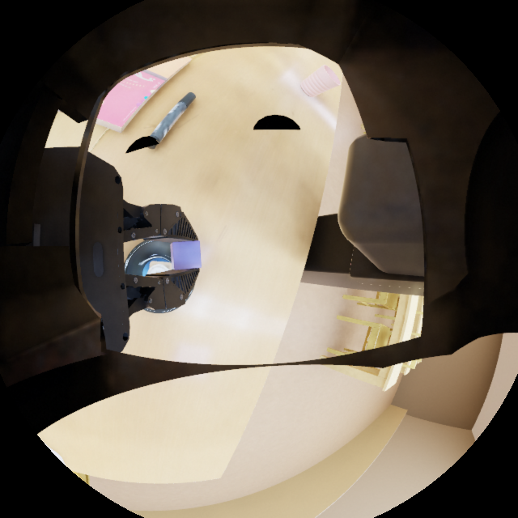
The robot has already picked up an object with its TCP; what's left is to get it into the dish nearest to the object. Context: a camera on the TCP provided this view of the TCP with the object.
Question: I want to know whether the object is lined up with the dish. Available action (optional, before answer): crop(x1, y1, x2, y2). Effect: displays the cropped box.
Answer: crop(10, 130, 220, 340)
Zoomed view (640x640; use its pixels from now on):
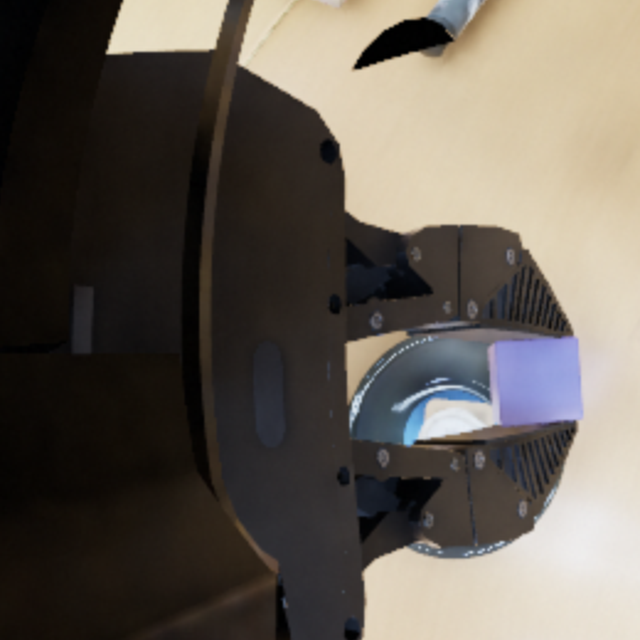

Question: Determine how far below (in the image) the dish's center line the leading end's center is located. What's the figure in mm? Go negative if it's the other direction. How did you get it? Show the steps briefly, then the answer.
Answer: Leading end at (527, 382), dish at (458, 446)
Gap along the axis ≈ 20.1 mm
Pushed straight in, it lands at (516, 382)
Its miss has a component of 62.6 px up in the image
Scale that way ≈ 2.48 px/mm
Offset = 62.6 / 2.48 = 25.2 mm
Answer: -25.2

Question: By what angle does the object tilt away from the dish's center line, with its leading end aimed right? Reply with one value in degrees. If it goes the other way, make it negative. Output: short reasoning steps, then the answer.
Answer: Leading end at (527, 382)
20 mm back along its center line: (535, 381)
If it were straight, that would be at (540, 381)
The difference has a component of 4.2 px left
At about 2.73 px/mm, that's 4.2 / 2.73 = 1.5 mm
Its tail end leans asin(1.5 / 20) = 4° that way, so its leading end points right
Answer: 4

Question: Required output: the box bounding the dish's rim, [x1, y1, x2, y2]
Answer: [356, 340, 556, 548]

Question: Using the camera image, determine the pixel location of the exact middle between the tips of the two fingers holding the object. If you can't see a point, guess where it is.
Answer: (540, 381)

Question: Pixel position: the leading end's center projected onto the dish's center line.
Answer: (463, 451)
